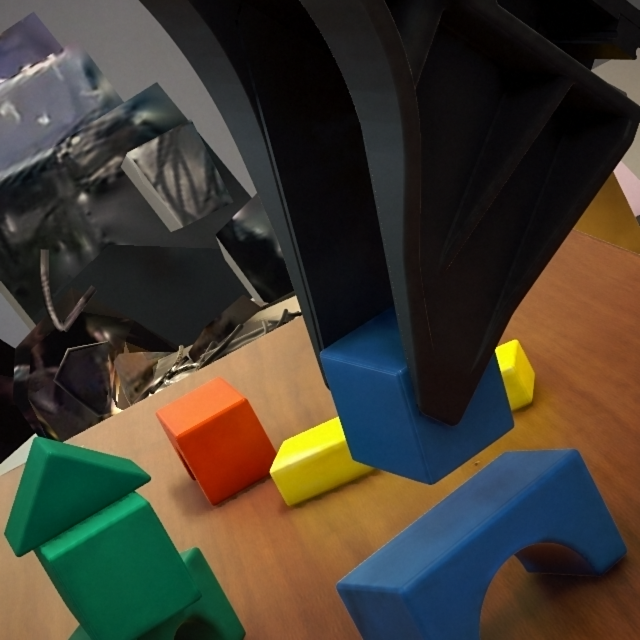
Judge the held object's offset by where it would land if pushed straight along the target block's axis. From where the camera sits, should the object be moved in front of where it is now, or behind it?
in front

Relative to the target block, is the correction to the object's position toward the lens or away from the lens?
Toward the lens

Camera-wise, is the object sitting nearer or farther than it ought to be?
farther

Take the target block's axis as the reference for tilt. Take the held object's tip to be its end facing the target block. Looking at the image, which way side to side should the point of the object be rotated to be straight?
Right

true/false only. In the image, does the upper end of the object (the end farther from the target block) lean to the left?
false

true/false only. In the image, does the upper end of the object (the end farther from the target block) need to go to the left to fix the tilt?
true

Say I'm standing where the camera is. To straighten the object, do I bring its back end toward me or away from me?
Away

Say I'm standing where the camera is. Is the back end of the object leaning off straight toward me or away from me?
Toward

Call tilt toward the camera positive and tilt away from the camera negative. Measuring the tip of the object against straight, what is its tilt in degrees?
-12°

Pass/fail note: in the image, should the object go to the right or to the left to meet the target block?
To the left

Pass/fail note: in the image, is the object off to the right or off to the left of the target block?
Off to the right
